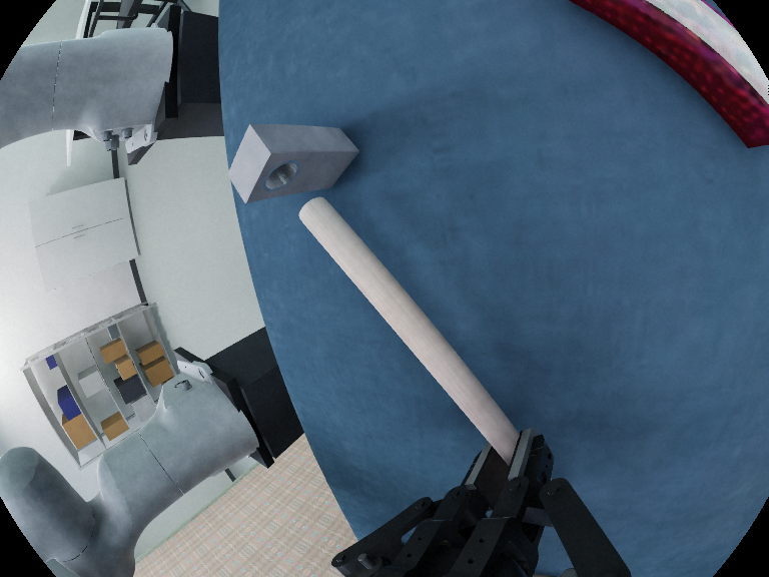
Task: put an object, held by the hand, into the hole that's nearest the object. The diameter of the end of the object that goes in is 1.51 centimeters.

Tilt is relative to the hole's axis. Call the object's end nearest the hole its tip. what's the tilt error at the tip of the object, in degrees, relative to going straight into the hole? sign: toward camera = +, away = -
+3.1°

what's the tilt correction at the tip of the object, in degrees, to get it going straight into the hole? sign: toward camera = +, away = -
-3.1°

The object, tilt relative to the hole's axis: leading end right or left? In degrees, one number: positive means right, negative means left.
-2.8

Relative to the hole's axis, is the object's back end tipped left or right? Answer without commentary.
right

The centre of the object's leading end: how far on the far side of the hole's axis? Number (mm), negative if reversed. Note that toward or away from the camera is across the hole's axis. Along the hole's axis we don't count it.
3.1

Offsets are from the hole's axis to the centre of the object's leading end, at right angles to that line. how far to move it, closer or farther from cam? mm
closer, 3.1 mm
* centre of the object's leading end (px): [309, 205]
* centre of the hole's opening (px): [281, 176]
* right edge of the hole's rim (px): [296, 165]
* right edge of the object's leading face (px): [321, 196]
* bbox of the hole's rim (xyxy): [266, 163, 296, 188]
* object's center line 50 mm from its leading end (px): [379, 290]
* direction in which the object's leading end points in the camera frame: [-0.64, -0.77, -0.02]
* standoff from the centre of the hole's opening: 20.0 mm
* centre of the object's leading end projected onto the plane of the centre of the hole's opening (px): [287, 175]
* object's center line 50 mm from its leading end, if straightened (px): [375, 294]
